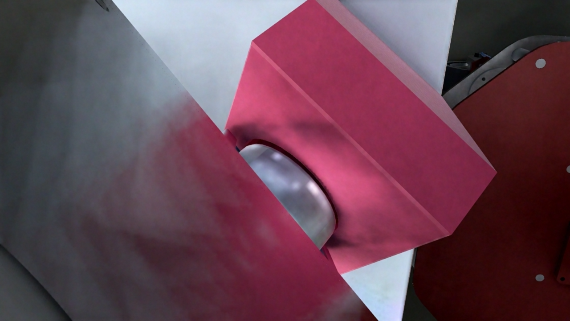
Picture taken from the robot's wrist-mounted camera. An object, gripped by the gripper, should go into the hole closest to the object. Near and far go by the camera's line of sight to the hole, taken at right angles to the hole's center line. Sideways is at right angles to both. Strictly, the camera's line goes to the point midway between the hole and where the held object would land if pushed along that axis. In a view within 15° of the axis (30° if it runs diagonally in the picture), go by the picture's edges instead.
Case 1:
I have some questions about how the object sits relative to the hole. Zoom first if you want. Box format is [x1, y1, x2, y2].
[210, 80, 400, 270]
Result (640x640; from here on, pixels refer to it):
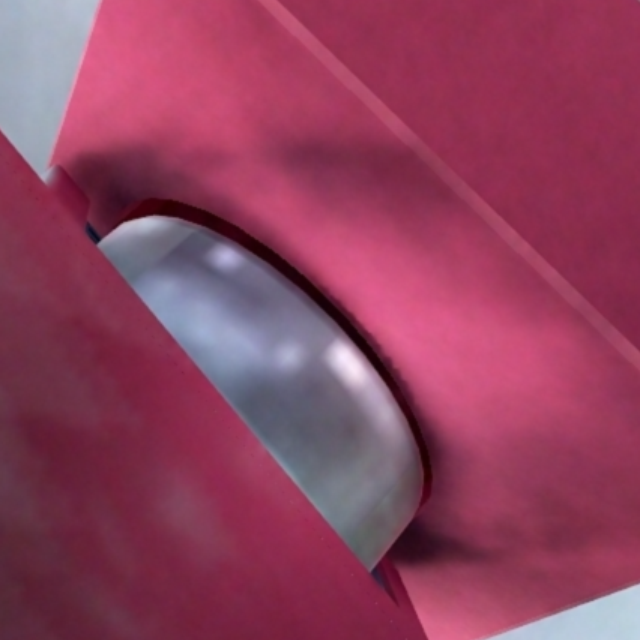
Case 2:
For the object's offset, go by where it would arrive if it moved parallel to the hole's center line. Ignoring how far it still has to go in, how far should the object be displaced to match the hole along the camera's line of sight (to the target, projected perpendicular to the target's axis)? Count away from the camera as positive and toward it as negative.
+3.0 mm
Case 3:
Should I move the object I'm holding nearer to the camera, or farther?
I should move it farther.
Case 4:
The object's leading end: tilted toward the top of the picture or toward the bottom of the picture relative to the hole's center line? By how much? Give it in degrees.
up, 1°
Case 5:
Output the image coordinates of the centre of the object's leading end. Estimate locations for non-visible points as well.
(266, 369)
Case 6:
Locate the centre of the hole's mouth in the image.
(263, 367)
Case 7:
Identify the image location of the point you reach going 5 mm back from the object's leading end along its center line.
(236, 399)
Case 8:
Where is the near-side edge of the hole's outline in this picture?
(330, 301)
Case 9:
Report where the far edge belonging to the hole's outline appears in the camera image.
(210, 419)
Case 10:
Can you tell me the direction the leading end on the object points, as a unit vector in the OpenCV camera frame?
[0.65, -0.63, 0.42]
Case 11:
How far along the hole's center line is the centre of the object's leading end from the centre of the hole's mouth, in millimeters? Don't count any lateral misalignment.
1.1 mm
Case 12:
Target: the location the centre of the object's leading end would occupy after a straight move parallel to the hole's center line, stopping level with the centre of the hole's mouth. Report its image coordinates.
(273, 362)
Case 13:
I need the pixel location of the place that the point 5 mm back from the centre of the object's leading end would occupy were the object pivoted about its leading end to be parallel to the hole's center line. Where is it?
(235, 398)
